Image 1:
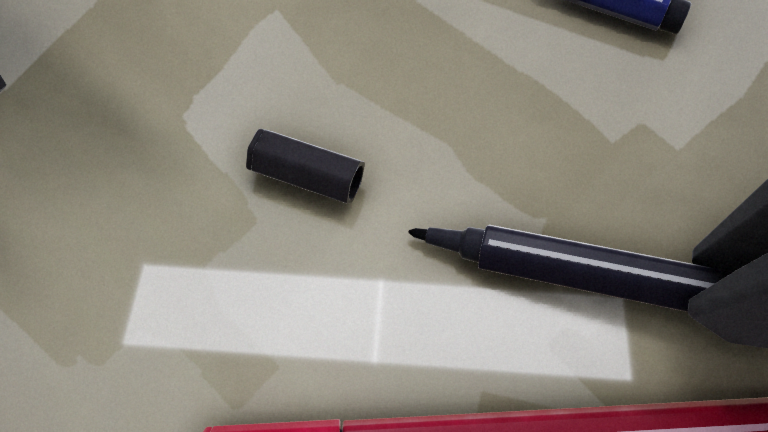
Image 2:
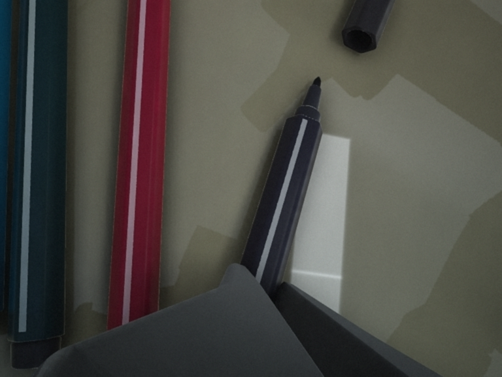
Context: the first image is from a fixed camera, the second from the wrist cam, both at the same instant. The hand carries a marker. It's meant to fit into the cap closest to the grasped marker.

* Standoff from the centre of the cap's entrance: 15.5 mm
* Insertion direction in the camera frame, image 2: [0.40, -0.87, 0.29]
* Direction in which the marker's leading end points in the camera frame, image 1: [-0.96, -0.19, 0.22]
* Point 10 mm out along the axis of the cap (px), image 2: (347, 66)
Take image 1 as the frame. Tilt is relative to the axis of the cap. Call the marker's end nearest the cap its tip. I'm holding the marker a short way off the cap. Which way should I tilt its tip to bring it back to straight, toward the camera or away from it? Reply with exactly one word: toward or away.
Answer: toward
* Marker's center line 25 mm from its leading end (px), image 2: (297, 148)
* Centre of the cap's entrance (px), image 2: (358, 40)
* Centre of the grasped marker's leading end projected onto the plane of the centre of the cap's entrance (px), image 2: (336, 36)
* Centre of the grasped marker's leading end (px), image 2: (318, 76)
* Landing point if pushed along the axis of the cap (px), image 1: (346, 210)
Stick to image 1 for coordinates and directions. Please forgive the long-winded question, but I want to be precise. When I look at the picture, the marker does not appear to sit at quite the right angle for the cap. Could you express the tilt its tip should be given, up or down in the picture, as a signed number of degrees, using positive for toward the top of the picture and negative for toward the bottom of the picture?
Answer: +8°
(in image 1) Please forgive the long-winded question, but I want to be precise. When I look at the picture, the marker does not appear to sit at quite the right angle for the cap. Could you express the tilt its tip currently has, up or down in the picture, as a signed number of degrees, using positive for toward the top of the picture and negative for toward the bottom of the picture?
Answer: -8°
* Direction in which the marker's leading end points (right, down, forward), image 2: [0.29, -0.88, 0.38]
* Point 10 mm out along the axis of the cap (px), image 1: (395, 195)
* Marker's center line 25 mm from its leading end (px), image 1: (515, 252)
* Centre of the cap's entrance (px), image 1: (356, 182)
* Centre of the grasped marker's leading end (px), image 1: (408, 231)
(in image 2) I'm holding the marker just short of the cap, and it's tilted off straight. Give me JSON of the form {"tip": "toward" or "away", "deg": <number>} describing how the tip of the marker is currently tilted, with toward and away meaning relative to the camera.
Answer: {"tip": "away", "deg": 5}
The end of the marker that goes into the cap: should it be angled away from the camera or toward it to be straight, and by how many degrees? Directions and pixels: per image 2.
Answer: Toward the camera, 5°
